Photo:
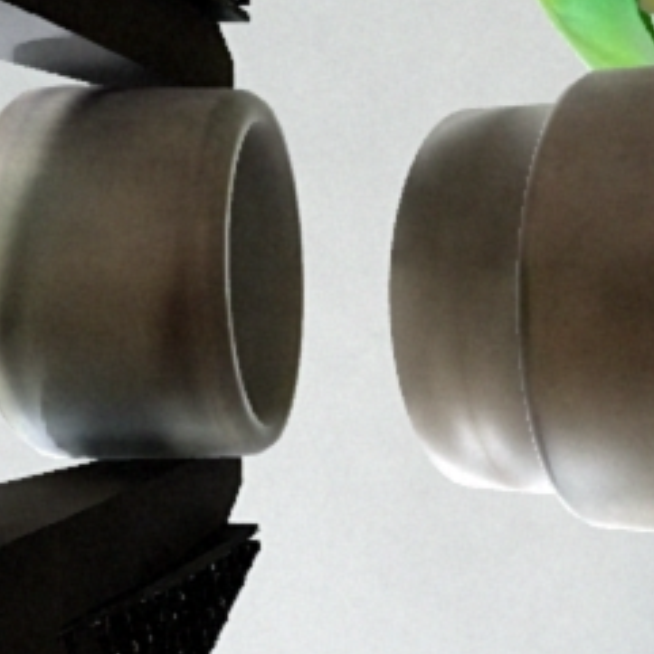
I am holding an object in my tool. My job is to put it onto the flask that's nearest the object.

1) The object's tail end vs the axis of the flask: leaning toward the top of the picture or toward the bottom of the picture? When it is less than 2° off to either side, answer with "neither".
neither
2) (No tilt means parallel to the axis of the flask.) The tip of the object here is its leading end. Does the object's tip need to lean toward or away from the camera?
It needs to lean toward the camera.
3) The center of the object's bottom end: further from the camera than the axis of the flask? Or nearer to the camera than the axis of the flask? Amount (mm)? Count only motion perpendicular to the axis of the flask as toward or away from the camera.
Further, 12.9 mm
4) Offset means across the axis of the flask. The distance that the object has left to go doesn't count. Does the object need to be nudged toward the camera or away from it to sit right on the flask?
Toward it
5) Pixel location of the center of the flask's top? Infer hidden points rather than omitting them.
(484,301)
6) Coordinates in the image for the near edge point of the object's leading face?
(220,273)
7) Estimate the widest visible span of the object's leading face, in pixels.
360 px
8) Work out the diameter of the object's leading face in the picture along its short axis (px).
84 px
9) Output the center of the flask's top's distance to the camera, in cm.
14.2 cm
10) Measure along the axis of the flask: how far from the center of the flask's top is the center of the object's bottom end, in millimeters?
47.2 mm
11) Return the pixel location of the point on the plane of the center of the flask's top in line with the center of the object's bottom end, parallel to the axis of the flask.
(520,273)
